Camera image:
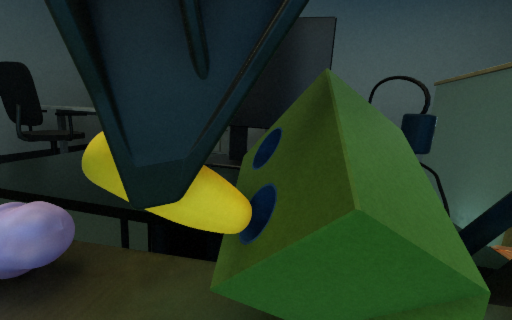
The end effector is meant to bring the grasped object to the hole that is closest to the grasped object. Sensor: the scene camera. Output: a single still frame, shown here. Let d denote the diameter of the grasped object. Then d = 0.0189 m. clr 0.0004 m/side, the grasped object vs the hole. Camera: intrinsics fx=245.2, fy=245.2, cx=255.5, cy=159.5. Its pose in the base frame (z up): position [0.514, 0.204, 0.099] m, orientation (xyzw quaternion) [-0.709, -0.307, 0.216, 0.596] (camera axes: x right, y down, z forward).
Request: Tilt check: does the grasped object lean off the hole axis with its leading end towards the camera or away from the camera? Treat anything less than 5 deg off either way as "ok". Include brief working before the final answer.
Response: If it were straight, the grasped object would be seen about 67° from end-on
It's seen about 74° from end-on
Its back end leans 74 - 67 = 7° away from the camera, so its leading end points towards the camera
So: towards
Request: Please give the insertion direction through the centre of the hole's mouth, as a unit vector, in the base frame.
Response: [0.47, 0.73, -0.50]
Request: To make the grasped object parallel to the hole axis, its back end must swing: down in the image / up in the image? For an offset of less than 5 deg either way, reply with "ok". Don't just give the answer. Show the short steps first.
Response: Leading end at (248, 220)
50 mm back along its center line: (91, 147)
If it were straight, that would be at (88, 138)
The difference has a component of 7.4 px down in the image
At about 3.88 px/mm, that's 7.4 / 3.88 = 1.9 mm
Its back end leans asin(1.9 / 50) = 2° that way, so its leading end points up in the image
So: ok
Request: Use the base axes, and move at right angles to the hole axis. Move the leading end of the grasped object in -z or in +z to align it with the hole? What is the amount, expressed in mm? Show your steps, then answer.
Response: Move down in the image ≈ -3.5 mm, along [-0.03, -0.55, -0.84]
Move away from the camera ≈ 0.8 mm, along [-0.88, 0.41, -0.23]
z: -3.5 × -0.84 + 0.8 × -0.23 = 2.8 mm
So: +z, 2.8 mm
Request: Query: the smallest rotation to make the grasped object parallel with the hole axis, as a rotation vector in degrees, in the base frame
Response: [-2, 5, 5]
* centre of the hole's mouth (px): (256, 212)
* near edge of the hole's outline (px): (269, 218)
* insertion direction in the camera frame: [0.81, 0.50, 0.30]
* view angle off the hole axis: 66 deg
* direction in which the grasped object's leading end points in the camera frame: [0.87, 0.46, 0.20]
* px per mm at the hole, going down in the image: 3.1
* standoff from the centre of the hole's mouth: 1.5 mm
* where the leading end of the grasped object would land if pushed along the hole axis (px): (252, 222)
